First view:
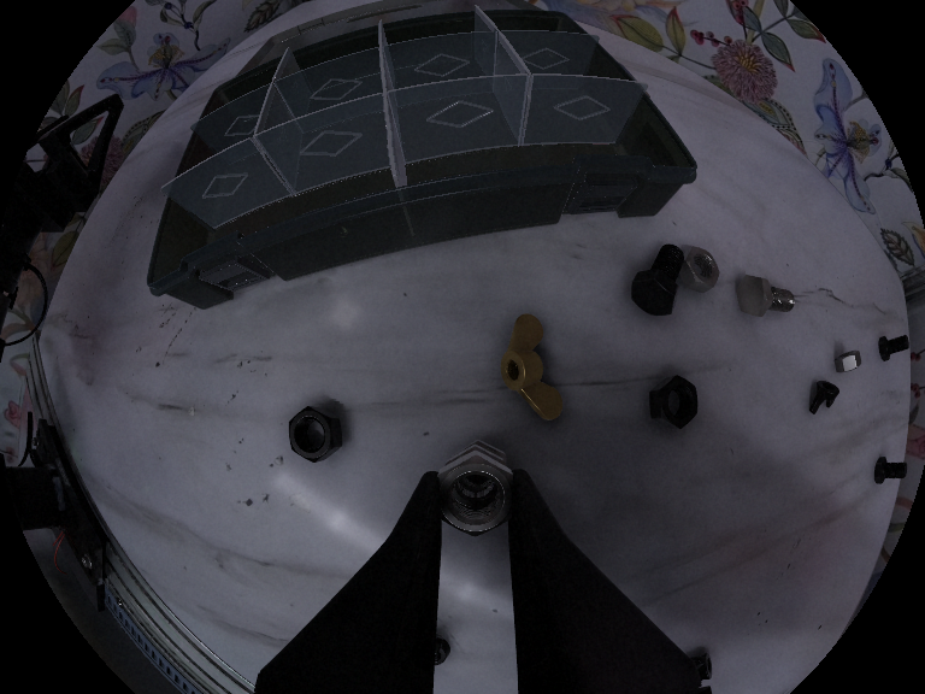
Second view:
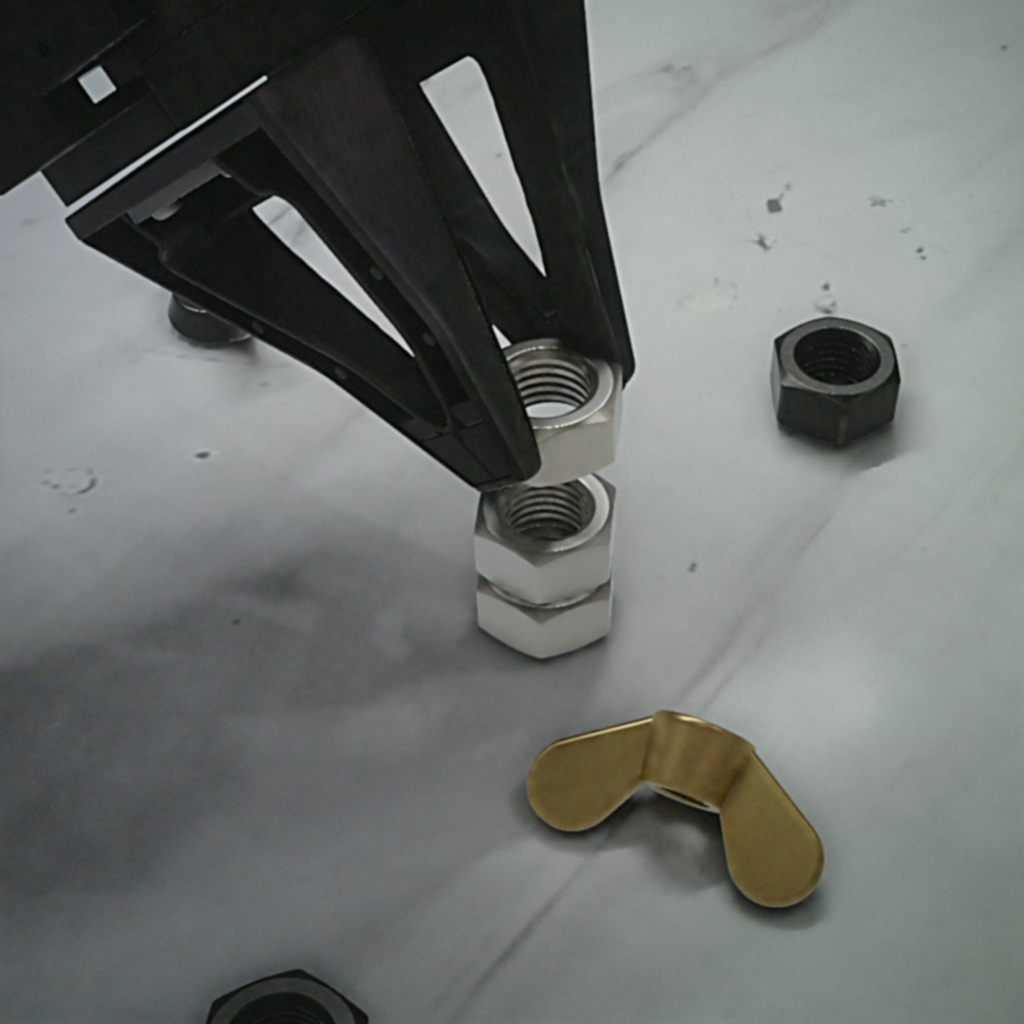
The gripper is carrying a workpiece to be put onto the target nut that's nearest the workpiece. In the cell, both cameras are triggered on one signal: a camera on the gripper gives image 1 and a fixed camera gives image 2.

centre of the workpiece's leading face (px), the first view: [475, 488]
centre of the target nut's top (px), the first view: [475, 480]
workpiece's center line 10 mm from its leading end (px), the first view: [475, 496]
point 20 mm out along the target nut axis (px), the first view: [475, 491]
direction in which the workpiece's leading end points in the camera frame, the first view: [0.02, 0.16, 0.99]
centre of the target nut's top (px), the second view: [546, 504]
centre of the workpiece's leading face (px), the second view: [549, 436]
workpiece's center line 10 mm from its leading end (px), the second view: [545, 391]
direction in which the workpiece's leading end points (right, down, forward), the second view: [0.06, 0.70, 0.71]
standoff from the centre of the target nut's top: 16.4 mm
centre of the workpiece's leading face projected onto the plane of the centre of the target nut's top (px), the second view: [549, 504]
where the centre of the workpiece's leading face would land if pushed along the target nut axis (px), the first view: [474, 479]
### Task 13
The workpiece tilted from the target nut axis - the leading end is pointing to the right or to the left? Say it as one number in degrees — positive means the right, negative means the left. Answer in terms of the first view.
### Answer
-1
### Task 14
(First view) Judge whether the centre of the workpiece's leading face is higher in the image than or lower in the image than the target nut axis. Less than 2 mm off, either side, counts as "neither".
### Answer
neither
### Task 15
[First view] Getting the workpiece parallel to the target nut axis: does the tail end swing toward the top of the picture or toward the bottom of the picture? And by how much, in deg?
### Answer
up, 3°
